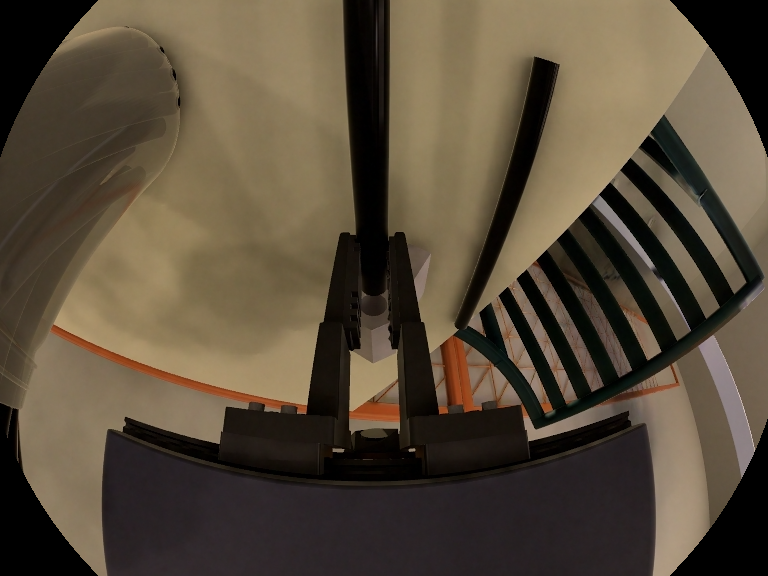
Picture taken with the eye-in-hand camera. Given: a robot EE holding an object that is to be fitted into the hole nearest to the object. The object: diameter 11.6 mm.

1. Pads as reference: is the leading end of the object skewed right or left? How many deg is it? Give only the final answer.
0 deg

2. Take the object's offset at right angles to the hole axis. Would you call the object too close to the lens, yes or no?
Yes

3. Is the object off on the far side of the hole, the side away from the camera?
No

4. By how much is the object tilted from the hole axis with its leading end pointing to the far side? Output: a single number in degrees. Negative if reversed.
-2

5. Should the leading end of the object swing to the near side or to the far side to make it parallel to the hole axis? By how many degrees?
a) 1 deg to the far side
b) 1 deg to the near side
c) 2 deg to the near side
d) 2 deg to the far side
d
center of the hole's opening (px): [373, 304]
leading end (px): [374, 285]
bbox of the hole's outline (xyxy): [359, 293, 387, 316]
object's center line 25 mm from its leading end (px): [372, 239]
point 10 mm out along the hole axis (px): [373, 291]
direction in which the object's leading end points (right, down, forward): [0.00, 0.65, 0.76]
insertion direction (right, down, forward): [-0.01, 0.63, 0.78]
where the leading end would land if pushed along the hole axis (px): [374, 311]
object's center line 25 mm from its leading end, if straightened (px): [373, 241]
